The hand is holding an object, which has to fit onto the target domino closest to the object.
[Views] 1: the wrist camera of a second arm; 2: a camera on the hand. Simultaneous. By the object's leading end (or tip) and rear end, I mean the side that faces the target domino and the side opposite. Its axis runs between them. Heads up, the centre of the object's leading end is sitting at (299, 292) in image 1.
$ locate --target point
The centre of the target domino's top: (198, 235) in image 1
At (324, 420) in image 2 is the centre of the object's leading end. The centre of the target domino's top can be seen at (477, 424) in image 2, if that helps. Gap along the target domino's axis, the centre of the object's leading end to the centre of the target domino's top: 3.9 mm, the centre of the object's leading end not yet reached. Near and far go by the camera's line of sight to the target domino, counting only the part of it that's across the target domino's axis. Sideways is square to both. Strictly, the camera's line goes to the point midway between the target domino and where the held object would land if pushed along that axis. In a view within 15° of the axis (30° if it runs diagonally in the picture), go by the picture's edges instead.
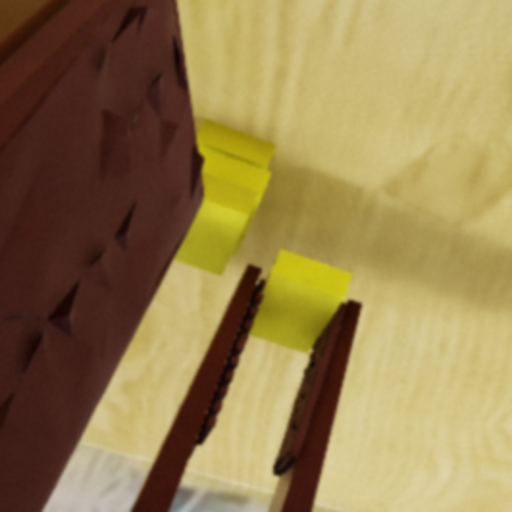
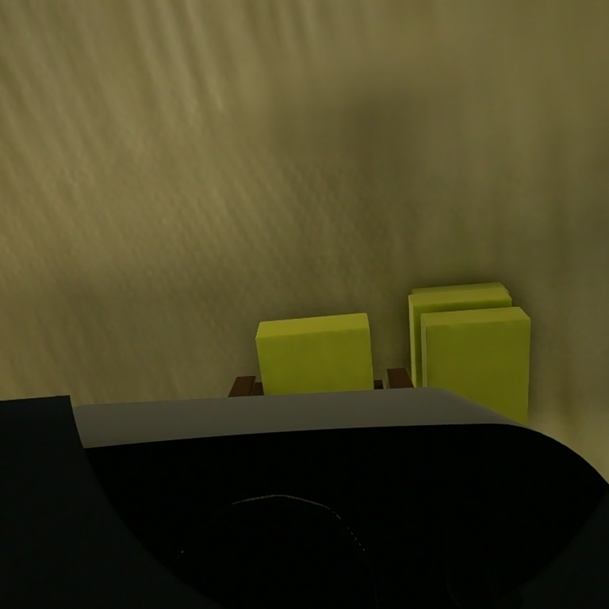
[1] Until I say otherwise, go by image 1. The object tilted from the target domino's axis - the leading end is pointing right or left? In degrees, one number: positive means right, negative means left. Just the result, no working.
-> 0
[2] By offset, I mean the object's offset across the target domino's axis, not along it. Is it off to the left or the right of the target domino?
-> right
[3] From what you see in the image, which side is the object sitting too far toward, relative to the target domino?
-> The right
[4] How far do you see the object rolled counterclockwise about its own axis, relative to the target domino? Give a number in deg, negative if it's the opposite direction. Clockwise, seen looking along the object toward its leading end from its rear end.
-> 1
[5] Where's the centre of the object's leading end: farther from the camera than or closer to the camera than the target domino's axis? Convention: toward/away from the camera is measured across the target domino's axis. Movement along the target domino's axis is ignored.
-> Farther
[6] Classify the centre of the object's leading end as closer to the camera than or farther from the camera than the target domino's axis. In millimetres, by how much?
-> Farther, 6 mm
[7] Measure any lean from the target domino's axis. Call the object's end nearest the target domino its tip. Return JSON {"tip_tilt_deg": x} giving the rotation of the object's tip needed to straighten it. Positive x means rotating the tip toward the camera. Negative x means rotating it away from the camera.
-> {"tip_tilt_deg": 2}
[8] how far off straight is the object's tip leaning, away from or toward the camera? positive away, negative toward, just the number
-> +2°
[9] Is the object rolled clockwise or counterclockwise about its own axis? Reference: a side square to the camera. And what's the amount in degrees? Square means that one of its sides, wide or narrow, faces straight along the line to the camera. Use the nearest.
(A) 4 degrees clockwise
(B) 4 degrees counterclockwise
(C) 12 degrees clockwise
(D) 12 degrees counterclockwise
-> A
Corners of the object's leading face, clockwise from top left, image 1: (280, 248), (352, 273), (315, 331), (250, 310)
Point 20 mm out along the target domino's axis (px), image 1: (169, 302)
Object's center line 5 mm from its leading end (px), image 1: (293, 308)
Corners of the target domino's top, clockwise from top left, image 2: (424, 325), (532, 317), (525, 514), (429, 518)
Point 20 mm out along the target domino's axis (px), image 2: (505, 484)
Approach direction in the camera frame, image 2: [0.04, -0.33, 0.94]
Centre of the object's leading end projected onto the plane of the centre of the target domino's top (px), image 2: (324, 411)
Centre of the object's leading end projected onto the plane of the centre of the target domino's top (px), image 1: (303, 280)
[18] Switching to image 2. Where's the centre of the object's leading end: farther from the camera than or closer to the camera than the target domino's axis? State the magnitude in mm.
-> Closer, 10 mm
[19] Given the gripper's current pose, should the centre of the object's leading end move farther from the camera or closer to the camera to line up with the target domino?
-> Farther
